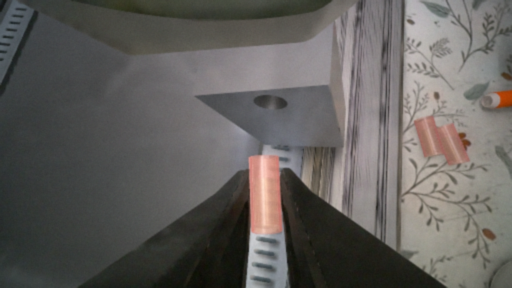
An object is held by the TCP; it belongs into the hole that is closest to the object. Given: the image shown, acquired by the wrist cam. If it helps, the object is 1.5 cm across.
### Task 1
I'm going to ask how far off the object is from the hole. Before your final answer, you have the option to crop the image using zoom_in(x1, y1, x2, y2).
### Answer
zoom_in(160, 60, 360, 260)
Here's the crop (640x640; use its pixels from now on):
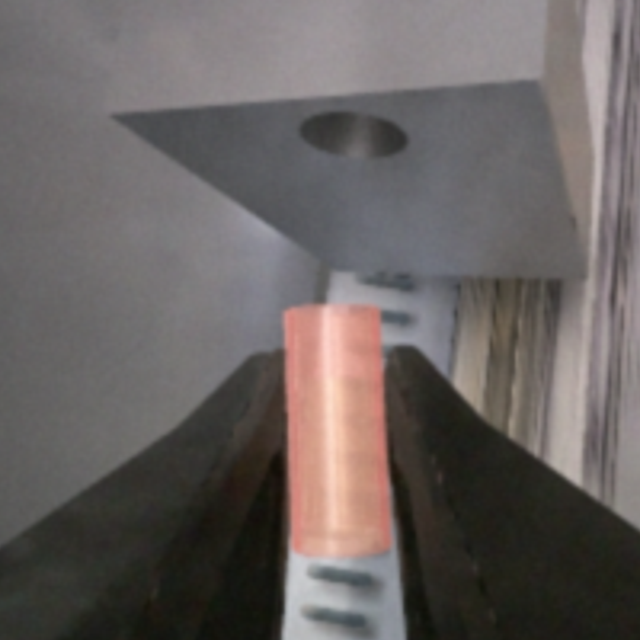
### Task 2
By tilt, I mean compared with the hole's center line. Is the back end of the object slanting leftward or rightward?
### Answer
It slants rightward.
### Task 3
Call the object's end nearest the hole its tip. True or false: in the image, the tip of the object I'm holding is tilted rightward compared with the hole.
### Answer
False
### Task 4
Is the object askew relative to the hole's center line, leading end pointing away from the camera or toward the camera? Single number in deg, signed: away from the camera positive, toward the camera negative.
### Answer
-3
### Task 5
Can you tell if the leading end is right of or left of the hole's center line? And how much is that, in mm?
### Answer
0 mm
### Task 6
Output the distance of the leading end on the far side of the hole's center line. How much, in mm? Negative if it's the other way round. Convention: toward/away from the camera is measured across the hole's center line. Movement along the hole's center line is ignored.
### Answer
-2
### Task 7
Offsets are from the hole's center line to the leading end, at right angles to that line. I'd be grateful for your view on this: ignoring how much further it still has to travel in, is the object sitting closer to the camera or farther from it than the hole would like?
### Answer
closer
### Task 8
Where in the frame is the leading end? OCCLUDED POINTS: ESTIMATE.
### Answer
(331, 309)
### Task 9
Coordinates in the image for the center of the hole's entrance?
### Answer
(353, 136)
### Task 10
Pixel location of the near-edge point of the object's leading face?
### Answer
(332, 303)
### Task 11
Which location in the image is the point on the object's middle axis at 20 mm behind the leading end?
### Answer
(337, 441)
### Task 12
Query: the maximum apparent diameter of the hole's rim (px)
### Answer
110
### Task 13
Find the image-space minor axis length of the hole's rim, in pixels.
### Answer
45
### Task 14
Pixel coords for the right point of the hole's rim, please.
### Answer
(407, 143)
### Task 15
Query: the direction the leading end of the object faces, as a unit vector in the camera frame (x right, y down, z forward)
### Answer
[-0.03, -0.98, 0.17]
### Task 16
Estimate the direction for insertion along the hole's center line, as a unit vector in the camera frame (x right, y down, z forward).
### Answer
[0.13, -0.97, 0.22]
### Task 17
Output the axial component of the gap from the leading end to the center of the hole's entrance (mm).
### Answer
30
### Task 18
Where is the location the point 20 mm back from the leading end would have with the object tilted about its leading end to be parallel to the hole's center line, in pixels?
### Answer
(314, 440)
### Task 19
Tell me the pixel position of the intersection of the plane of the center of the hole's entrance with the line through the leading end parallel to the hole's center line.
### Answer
(354, 131)
